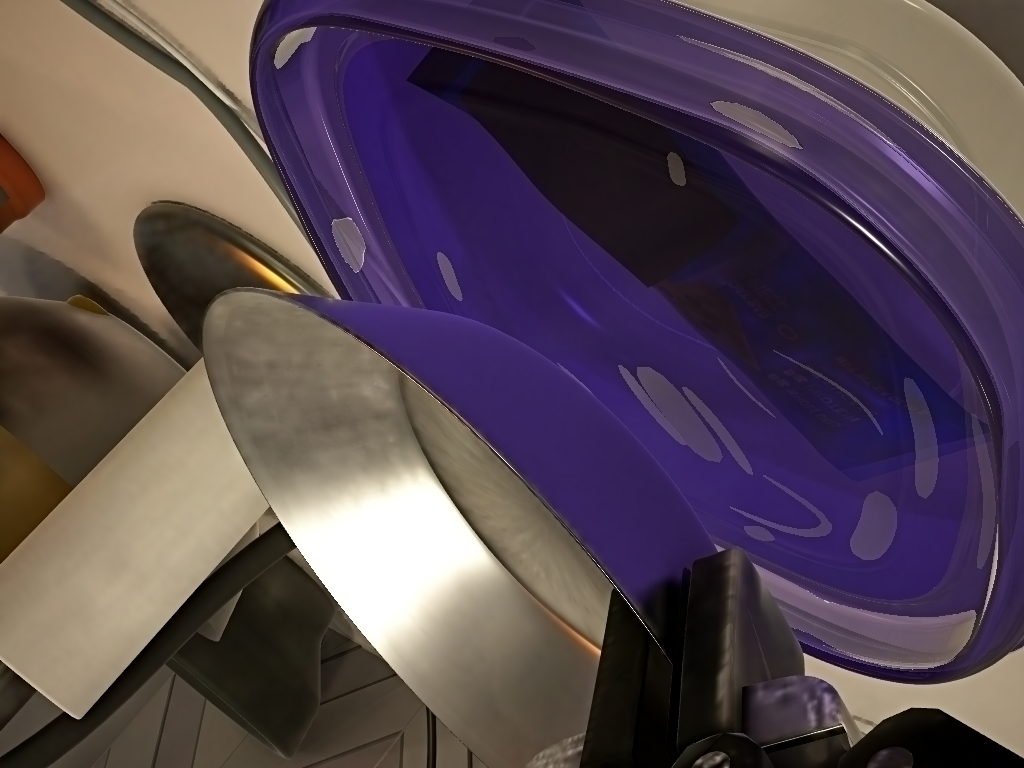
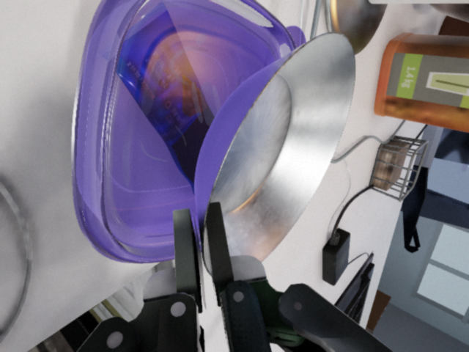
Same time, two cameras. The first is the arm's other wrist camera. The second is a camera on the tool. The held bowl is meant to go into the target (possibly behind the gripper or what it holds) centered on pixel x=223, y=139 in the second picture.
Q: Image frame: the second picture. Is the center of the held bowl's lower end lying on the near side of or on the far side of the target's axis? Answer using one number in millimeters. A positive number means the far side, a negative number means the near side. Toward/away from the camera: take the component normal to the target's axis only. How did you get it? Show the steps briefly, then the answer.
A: The second picture: leading end at [248, 148], target at [223, 139]
The first picture: leading end at [558, 507], target at [605, 387]
Let g be the gap along the axis, d the offset away from the second picture's camera, and s the offset downward in the second picture
s ≈ -0.1 mm
In the second picture it looks 15.0 mm out along the axis: 0.76 g + 0.65 d = 15.0
In the first picture it looks 7.0 mm across the axis (right is positive): -0.94 d - 0.33 s = 7.0
Solving: g = 26.1 mm, d = -7.4 mm
=> -7.4
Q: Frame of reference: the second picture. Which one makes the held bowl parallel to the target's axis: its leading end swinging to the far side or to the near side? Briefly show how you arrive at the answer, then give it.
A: Leading end at [248, 148]
20 mm back along its center line: [278, 163]
If it were straight, that would be at [277, 158]
The difference has a component of 2.4 px to the far side
At about 0.94 px/mm, that's 2.4 / 0.94 = 2.6 mm
Its tail end leans asin(2.6 / 20) = 7° that way, so its leading end points to the near side
=> far side
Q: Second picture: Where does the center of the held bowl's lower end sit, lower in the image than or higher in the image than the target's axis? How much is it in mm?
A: higher, 0.1 mm
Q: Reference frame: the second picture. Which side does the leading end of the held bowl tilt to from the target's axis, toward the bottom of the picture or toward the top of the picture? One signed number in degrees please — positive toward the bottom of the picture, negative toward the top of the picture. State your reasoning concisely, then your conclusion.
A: Leading end at [248, 148]
20 mm back along its center line: [278, 163]
If it were straight, that would be at [277, 158]
The difference has a component of 4.4 px toward the bottom of the picture
At about 1.89 px/mm, that's 4.4 / 1.89 = 2.3 mm
Its tail end leans asin(2.3 / 20) = 7° that way, so its leading end points toward the top of the picture
=> -7
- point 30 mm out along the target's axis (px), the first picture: [513, 503]
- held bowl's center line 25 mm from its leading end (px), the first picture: [461, 596]
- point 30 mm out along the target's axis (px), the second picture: [260, 152]
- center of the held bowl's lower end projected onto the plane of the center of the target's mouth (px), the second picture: [216, 136]
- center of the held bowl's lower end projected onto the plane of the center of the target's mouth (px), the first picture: [636, 406]
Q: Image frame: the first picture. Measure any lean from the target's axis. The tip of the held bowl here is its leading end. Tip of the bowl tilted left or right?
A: Right
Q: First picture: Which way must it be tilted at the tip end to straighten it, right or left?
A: left
